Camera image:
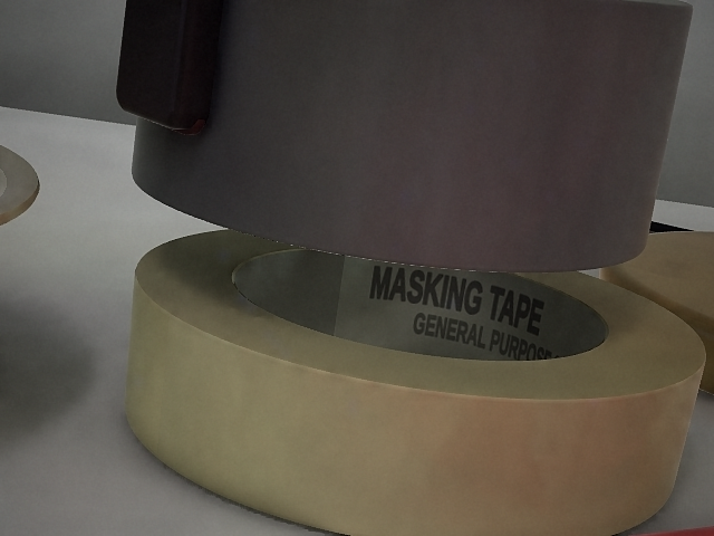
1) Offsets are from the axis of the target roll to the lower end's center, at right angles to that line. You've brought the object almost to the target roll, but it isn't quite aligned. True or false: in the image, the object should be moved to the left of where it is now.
False

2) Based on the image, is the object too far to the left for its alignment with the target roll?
Yes

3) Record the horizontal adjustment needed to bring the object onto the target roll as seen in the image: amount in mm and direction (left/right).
9 mm right

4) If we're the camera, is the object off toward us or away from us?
away from us

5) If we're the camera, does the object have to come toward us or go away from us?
toward us

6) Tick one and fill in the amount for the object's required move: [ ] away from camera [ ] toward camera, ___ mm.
Toward camera, 4 mm
